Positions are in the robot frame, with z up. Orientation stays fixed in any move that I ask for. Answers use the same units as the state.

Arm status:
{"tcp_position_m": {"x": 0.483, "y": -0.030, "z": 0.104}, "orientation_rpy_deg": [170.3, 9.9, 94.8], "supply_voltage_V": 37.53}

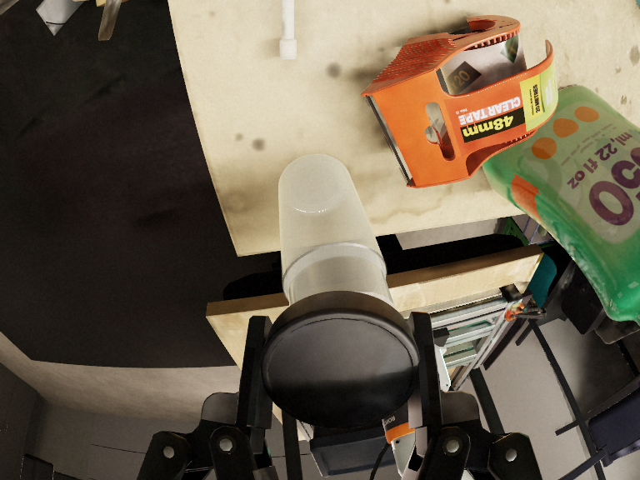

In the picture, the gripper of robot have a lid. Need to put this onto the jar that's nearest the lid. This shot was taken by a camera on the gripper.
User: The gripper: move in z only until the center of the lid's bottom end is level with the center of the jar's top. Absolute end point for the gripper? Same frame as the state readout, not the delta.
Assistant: {"x": 0.483, "y": -0.030, "z": 0.088}

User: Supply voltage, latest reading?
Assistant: 37.53 V

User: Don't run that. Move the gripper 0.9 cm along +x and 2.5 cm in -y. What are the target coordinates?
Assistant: {"x": 0.492, "y": -0.055, "z": 0.104}
